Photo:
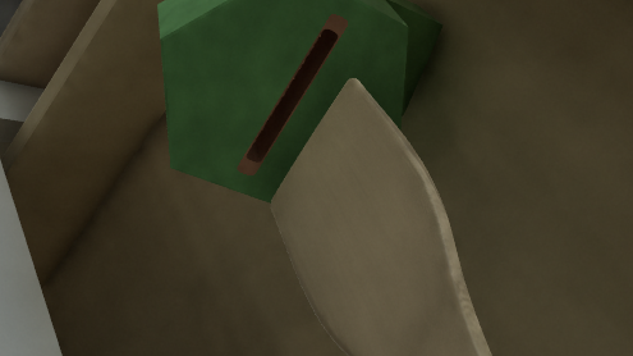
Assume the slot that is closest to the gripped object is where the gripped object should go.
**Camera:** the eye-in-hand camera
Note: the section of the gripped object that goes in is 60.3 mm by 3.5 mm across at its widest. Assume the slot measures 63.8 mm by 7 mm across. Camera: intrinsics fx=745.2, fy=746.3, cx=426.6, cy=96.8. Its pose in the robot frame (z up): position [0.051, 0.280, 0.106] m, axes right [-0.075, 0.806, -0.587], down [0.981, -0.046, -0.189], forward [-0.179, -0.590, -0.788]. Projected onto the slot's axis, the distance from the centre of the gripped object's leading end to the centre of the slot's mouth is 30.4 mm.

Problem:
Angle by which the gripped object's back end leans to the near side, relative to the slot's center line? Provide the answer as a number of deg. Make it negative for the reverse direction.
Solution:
-6

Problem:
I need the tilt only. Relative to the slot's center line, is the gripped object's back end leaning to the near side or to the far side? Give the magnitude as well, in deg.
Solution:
6° to the far side

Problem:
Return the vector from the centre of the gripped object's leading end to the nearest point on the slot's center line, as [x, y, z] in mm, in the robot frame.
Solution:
[-2.0, 0.2, 2.6]

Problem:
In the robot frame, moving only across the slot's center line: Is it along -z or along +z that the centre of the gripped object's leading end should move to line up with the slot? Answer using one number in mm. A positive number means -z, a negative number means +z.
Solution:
-2.6

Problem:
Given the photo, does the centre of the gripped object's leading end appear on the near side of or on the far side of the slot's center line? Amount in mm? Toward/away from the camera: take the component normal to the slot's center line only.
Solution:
3.2 mm to the far side

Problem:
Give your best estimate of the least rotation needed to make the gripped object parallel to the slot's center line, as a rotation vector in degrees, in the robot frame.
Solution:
[6, -5, 0]

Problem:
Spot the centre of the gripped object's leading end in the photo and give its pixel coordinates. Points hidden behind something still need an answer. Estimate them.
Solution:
(310,140)

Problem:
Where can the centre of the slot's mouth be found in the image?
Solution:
(291,97)

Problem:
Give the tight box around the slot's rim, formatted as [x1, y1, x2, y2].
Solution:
[244, 27, 340, 163]

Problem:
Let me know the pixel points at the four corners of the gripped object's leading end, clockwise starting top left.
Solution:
(345,78), (352,81), (276,199), (269,197)

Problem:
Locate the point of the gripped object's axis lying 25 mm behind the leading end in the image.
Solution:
(333,179)

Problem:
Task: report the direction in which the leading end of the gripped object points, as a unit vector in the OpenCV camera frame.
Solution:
[-0.43, -0.49, 0.76]

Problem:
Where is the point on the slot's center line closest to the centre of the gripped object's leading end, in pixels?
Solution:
(306,134)

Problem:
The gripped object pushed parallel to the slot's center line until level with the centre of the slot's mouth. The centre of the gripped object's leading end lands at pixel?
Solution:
(295,103)

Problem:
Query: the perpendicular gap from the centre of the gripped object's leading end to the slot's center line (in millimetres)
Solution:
3.3

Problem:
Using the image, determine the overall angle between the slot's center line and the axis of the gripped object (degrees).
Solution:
8
